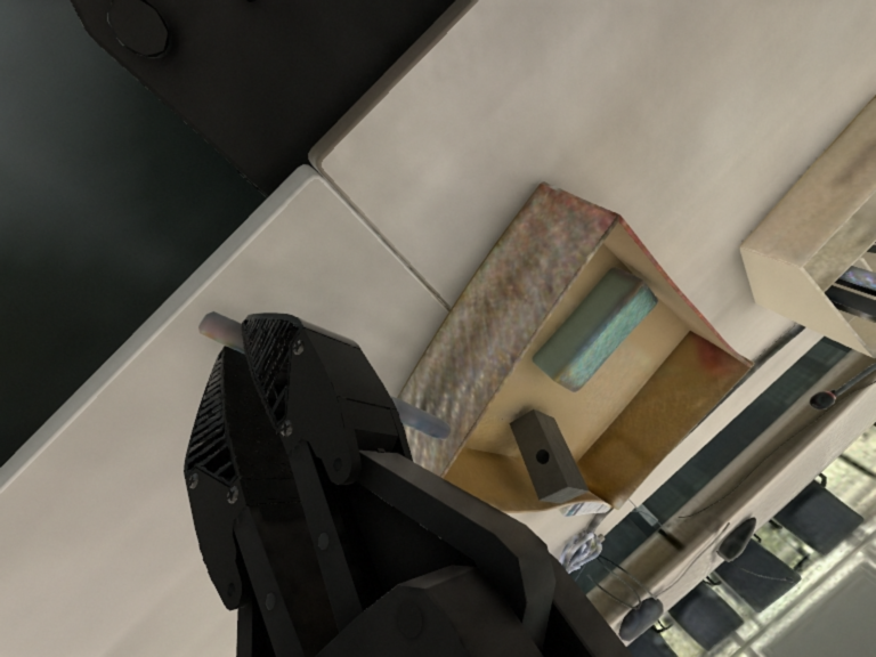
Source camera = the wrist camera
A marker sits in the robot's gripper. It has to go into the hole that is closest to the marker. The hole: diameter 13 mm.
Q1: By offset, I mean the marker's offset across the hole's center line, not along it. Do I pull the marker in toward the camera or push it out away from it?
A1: Push it out away from the camera, 9.1 mm.
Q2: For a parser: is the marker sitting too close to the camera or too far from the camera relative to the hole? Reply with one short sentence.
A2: It is too close to the camera.
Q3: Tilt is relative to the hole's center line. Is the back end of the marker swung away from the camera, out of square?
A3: Yes
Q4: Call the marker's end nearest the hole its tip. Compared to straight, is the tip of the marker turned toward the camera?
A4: Yes
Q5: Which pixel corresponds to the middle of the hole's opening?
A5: (542, 456)
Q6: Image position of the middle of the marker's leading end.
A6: (445, 431)
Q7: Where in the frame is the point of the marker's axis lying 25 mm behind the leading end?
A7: (417, 418)
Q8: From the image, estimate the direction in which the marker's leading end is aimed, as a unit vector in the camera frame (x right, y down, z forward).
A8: [0.68, 0.46, 0.57]
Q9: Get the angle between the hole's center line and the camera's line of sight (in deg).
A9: 28
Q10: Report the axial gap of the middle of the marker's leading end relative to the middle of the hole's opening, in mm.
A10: 142.1
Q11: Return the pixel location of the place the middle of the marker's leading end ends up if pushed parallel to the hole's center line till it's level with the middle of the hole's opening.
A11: (551, 461)
